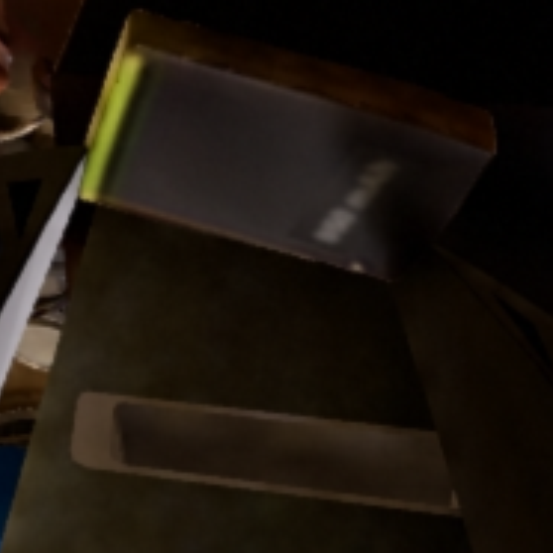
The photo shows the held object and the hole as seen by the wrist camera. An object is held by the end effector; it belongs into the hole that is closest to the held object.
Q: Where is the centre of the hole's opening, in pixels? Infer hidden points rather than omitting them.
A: [283, 452]
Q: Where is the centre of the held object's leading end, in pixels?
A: [241, 230]
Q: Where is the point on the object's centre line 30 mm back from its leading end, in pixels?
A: [290, 109]
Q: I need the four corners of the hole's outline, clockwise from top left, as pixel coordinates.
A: [115, 401], [466, 442], [476, 510], [102, 462]
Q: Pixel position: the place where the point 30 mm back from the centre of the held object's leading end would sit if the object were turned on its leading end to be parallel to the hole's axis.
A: [237, 94]
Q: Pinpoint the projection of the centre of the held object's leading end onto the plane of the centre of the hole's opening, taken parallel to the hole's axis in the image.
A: [246, 362]
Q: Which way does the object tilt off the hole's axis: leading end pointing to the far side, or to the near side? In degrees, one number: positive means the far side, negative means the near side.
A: +3.8
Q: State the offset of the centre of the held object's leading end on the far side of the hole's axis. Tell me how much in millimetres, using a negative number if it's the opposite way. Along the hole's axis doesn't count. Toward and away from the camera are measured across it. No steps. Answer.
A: +16
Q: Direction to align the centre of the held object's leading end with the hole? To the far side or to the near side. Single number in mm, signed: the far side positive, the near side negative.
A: -16
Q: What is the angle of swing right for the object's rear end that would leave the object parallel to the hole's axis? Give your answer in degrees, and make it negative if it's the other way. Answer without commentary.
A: -15.1
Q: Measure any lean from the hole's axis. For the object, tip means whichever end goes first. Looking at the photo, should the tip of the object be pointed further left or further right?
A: It should be pointed further right.
